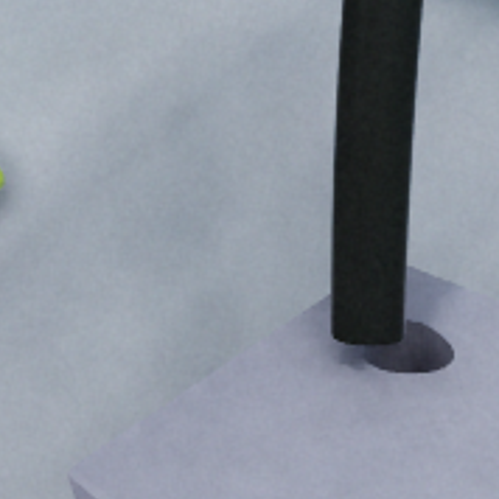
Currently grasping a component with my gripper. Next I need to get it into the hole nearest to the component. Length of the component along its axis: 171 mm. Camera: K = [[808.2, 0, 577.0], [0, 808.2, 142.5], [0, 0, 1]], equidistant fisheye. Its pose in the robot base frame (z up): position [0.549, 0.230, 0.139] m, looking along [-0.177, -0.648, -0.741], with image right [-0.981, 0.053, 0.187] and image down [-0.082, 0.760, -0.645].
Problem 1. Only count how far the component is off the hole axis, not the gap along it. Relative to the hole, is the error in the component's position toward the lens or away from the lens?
Toward the lens
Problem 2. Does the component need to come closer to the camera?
No.
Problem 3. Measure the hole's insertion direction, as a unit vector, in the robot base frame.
[0.00, 0.47, -0.88]
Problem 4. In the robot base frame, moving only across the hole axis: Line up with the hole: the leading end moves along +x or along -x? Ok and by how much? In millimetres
4.0 mm -x
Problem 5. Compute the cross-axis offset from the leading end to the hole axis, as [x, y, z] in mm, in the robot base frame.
[-4.0, -2.0, -1.1]
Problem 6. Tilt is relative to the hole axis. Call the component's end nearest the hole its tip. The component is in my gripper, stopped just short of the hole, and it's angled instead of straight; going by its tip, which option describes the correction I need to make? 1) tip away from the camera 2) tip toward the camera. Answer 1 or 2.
1
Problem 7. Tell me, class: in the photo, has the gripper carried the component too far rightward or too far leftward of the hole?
It has carried it too far leftward.
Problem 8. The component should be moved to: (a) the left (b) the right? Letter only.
b
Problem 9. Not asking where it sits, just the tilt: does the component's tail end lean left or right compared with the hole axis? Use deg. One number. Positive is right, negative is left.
-0.4
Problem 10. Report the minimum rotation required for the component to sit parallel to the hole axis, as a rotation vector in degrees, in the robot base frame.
[-10, -1, 0]
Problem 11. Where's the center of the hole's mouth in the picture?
[407, 347]
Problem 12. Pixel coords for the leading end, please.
[367, 331]
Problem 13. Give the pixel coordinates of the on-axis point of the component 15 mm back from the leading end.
[371, 182]
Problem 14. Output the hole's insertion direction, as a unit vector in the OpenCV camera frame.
[-0.14, 0.93, 0.35]
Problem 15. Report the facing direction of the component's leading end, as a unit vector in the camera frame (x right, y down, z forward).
[-0.10, 0.98, 0.19]
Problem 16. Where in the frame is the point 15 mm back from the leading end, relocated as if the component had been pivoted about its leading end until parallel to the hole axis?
[371, 192]
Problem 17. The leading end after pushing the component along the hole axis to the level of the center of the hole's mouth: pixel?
[367, 357]
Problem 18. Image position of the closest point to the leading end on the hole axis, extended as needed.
[409, 321]
